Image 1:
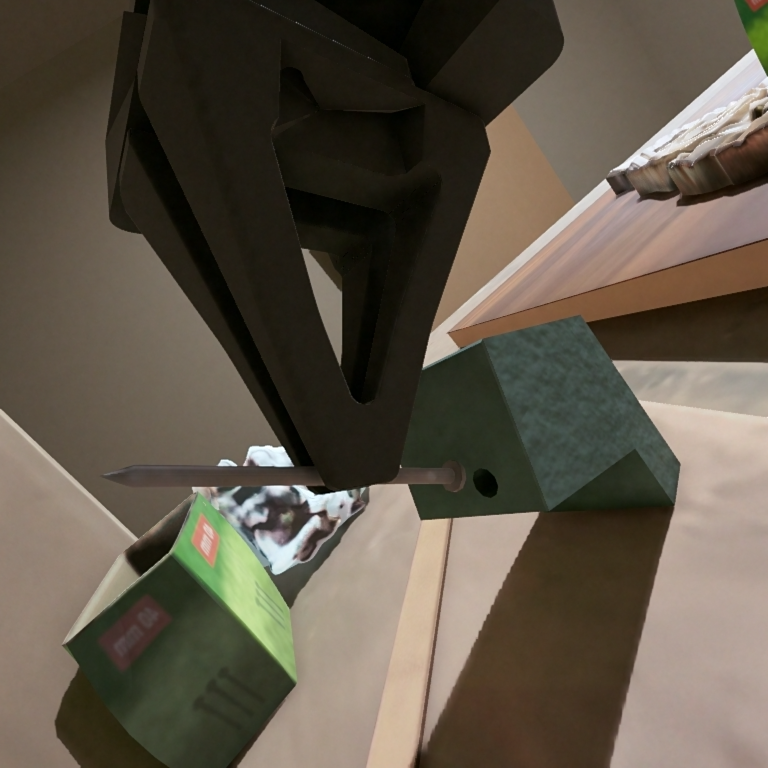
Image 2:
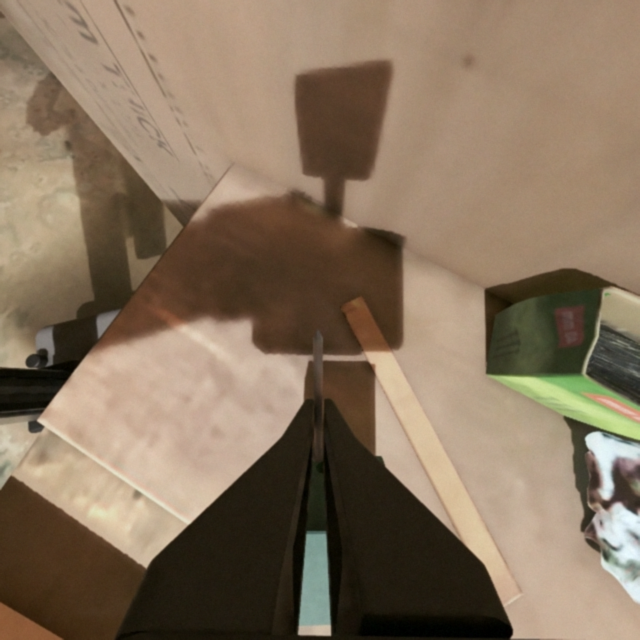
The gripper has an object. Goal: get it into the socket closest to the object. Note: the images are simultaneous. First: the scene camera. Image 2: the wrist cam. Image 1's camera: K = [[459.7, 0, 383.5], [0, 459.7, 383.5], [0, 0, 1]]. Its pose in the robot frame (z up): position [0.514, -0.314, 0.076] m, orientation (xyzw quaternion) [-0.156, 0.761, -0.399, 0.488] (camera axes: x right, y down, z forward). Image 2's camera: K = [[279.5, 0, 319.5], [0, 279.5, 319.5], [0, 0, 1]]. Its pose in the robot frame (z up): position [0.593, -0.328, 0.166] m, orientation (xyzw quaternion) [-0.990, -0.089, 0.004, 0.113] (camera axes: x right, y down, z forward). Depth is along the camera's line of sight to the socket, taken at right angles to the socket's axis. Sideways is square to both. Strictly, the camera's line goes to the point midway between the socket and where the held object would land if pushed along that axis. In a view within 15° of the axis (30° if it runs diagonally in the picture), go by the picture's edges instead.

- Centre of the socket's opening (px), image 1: (485, 483)
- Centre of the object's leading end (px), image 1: (454, 475)
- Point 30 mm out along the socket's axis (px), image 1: (394, 533)
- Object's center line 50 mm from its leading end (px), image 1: (234, 476)
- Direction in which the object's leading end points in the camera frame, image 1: [0.81, 0.11, 0.58]
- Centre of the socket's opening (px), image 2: (323, 467)
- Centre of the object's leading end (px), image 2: (318, 455)
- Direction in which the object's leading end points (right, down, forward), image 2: [0.00, 0.85, 0.53]
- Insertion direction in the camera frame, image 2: [-0.02, 0.98, 0.22]
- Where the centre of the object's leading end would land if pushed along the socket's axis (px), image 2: (317, 476)
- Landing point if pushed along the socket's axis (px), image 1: (486, 459)
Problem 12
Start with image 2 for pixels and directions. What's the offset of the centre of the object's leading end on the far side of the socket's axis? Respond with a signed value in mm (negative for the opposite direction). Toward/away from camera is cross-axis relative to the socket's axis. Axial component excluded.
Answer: -6
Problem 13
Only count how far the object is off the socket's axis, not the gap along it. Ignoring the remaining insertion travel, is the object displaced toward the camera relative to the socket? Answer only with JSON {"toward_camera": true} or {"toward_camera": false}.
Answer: {"toward_camera": true}
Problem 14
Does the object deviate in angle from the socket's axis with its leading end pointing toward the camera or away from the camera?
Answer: Away
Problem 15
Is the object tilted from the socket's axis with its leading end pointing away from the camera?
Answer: Yes
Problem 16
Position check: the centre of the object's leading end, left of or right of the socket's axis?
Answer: Left
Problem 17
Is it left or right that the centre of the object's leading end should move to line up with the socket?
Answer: Right
